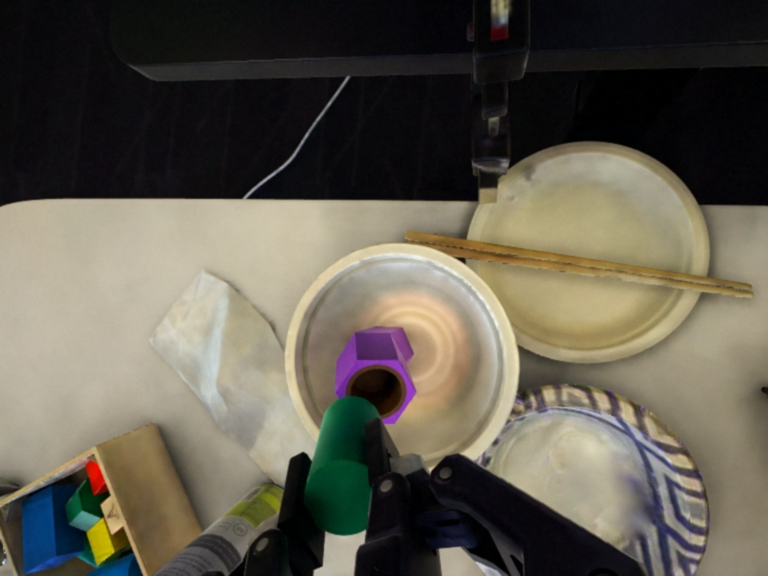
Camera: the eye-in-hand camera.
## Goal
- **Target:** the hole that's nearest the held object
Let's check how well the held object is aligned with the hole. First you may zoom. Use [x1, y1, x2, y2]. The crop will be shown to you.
[210, 310, 450, 550]
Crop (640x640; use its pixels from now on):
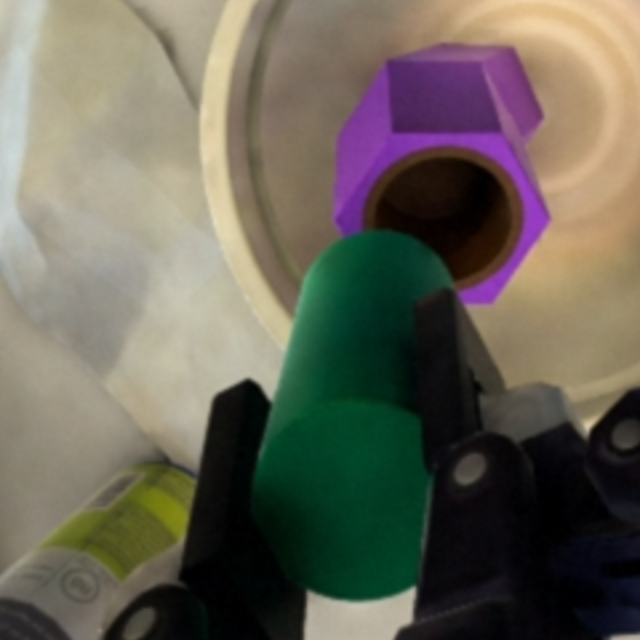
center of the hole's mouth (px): [443, 220]
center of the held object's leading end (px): [378, 303]
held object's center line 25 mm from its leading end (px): [372, 371]
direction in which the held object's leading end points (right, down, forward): [-0.04, -0.12, 0.99]
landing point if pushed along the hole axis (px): [376, 224]
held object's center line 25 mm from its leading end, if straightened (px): [380, 387]
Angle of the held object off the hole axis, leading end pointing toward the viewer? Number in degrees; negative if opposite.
-7.1
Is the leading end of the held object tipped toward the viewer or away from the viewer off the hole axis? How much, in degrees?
away, 7.1°
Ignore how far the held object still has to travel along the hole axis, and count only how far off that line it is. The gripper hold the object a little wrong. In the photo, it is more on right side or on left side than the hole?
Left side
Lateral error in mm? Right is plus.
-14.6 mm
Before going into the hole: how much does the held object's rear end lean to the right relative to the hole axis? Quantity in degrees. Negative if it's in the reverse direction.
-2.5
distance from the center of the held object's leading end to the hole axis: 14.6 mm
